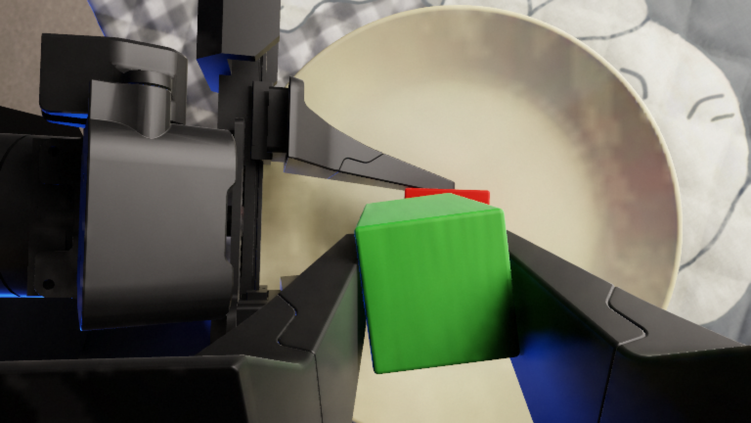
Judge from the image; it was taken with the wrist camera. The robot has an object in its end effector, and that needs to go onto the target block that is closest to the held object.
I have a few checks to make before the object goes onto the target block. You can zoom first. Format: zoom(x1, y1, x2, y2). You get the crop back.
zoom(290, 100, 540, 350)
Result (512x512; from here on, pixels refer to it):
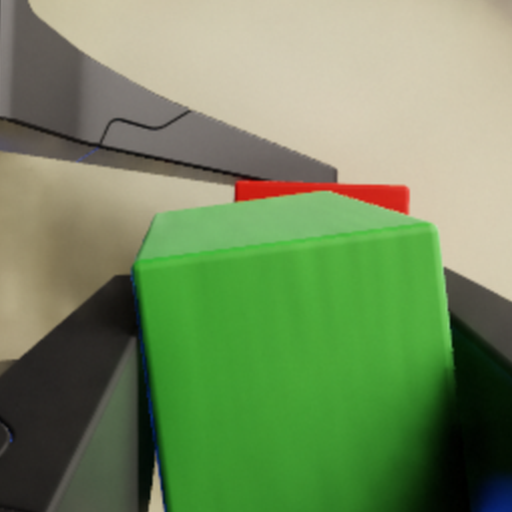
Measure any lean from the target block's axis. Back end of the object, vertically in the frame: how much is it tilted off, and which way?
5°, down
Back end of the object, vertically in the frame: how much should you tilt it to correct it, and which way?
5°, up
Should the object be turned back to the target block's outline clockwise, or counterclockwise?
clockwise
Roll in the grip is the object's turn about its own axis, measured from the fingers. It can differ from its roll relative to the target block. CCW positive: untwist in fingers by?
-6°
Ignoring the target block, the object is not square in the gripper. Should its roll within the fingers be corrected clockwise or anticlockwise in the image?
Clockwise
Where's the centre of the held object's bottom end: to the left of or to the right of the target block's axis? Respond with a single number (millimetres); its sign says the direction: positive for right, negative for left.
-10.9
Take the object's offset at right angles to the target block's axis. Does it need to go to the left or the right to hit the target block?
right
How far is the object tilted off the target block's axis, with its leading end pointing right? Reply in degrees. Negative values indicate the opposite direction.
-6
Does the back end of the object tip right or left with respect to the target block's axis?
right
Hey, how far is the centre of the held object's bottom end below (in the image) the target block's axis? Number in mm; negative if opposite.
2.1
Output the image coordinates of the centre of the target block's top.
[318, 270]
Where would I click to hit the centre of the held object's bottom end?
[252, 290]
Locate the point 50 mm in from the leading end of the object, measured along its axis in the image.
[284, 356]
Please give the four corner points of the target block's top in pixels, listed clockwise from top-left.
[233, 179], [411, 184], [405, 362], [227, 354]
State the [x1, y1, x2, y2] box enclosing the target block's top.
[227, 179, 411, 362]
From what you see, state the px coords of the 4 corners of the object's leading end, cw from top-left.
[152, 212], [330, 189], [351, 367], [176, 389]
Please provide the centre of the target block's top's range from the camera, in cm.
18.7 cm
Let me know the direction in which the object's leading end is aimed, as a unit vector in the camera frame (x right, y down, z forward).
[0.01, -0.08, 1.00]
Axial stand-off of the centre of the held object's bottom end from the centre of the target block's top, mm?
Can't tell exactly when looking along the axis: probably 22 to 42 mm. A look from the side would help.
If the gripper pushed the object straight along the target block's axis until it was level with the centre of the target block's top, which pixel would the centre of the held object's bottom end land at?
[258, 281]
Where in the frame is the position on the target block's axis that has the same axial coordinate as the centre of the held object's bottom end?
[323, 277]
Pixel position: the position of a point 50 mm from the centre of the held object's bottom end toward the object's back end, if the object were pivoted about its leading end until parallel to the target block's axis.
[234, 317]
